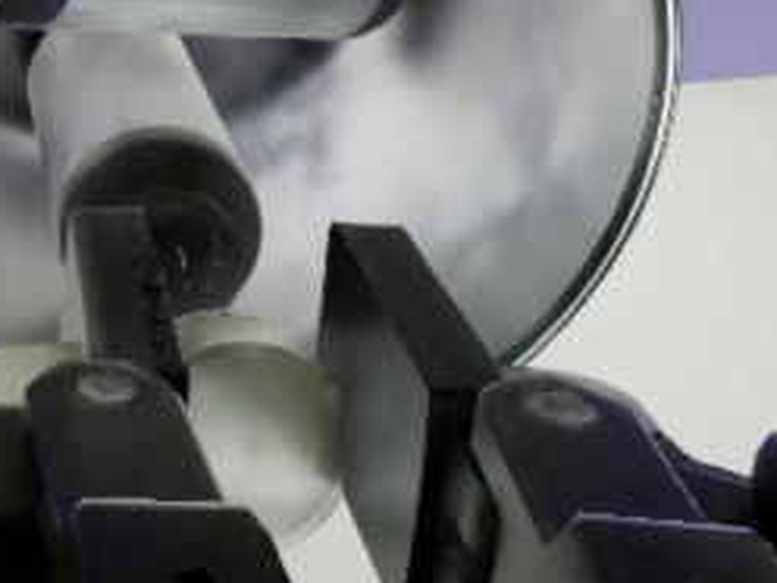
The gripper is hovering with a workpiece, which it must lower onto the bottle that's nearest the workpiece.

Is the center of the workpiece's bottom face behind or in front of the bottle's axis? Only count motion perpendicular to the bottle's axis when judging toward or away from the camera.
behind

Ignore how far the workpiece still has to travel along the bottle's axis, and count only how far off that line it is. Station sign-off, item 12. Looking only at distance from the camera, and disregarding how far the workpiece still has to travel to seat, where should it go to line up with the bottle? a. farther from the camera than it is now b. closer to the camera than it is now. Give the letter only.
b

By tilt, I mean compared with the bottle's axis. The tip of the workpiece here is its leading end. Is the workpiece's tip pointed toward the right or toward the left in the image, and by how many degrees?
Toward the left, 4.3°

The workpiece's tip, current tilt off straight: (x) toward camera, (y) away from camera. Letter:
y

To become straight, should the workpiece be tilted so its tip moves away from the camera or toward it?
It should be tilted so its tip moves toward the camera.
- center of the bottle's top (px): [172, 270]
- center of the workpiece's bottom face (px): [219, 413]
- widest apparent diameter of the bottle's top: 145 px
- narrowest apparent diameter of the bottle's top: 129 px
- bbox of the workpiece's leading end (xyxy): [112, 308, 326, 517]
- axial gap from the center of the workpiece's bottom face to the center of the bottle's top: 22.3 mm
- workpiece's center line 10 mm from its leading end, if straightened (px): [237, 466]
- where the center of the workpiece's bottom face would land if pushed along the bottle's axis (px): [186, 314]
